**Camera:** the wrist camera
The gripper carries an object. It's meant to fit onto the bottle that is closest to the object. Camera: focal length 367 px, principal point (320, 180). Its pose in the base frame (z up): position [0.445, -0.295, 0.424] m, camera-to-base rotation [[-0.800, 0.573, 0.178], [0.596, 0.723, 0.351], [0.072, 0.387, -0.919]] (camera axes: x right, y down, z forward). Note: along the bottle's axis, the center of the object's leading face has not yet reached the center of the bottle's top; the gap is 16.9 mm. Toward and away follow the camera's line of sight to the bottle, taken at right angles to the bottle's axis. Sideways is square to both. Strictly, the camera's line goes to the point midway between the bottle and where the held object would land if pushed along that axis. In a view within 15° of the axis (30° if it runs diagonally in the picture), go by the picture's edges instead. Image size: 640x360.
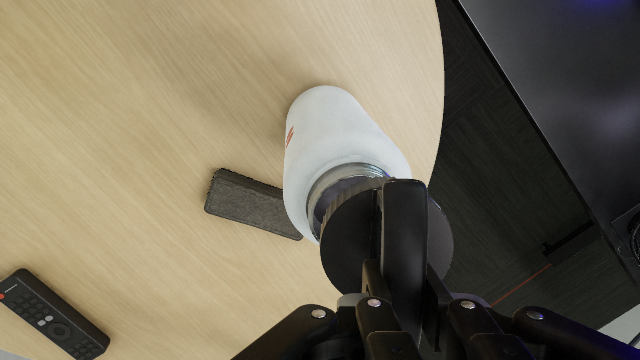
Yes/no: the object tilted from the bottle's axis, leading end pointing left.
no
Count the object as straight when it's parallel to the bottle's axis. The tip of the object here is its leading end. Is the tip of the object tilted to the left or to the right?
The tip is tilted to the right.
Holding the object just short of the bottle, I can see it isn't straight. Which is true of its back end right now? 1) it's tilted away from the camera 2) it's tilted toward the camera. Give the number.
2
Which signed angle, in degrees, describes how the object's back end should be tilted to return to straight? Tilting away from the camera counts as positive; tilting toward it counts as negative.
+8°
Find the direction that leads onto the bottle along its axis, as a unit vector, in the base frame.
[0.00, 0.00, -1.00]
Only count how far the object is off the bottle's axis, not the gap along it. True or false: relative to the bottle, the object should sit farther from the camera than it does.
False
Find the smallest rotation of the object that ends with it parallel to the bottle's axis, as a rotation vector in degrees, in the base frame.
[-9, 0, 0]
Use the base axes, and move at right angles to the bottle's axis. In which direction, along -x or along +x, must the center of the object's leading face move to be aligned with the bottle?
+x
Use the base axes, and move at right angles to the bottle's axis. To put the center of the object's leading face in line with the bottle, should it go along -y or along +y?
-y
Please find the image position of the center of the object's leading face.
(380, 233)
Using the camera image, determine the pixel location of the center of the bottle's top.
(357, 218)
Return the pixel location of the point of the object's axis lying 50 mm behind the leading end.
(396, 281)
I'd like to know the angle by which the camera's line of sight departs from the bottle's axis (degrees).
30°
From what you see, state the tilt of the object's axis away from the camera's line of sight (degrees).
25°
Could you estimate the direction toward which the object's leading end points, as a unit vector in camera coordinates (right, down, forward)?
[0.02, -0.27, 0.96]
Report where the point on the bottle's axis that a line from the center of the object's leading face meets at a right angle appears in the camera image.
(362, 232)
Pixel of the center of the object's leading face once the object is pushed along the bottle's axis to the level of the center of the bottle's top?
(374, 219)
